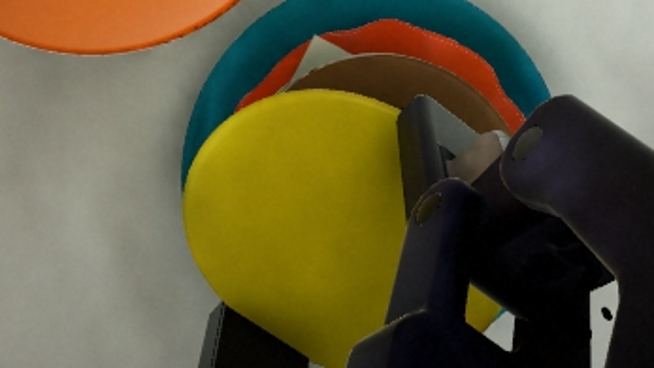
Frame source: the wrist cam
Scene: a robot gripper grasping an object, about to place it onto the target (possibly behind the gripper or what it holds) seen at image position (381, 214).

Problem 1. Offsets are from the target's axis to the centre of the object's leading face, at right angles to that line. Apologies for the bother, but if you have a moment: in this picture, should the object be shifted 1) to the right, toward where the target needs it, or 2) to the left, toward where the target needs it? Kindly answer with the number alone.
1
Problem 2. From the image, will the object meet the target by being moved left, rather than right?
No
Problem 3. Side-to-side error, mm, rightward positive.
-7.7 mm
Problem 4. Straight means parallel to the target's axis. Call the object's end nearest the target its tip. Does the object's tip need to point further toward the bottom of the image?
Yes
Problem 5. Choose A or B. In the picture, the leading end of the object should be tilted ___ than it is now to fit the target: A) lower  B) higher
A
